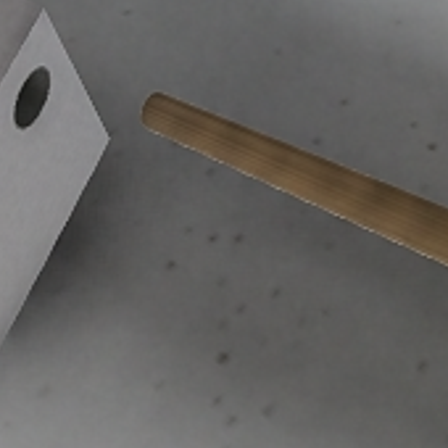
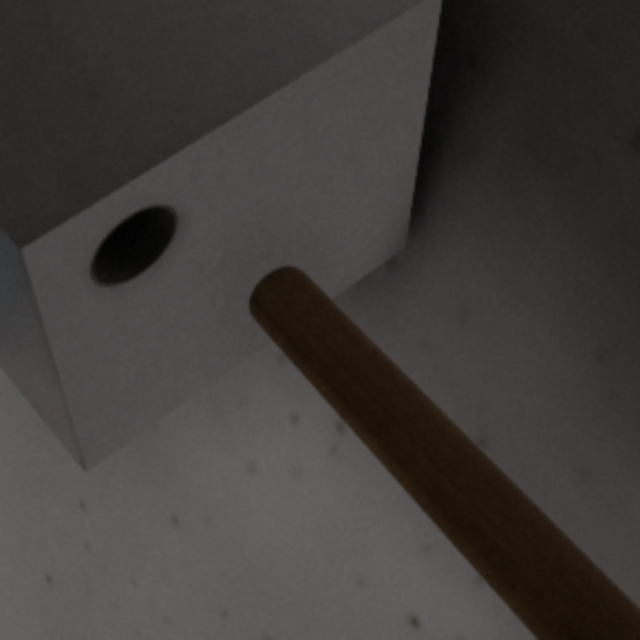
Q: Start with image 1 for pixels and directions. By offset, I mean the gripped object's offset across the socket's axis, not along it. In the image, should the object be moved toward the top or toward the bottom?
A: Bottom
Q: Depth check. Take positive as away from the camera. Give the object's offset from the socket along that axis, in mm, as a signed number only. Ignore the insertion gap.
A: +4.4
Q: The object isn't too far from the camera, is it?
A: Yes, it is.
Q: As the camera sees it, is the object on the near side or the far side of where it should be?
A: the far side
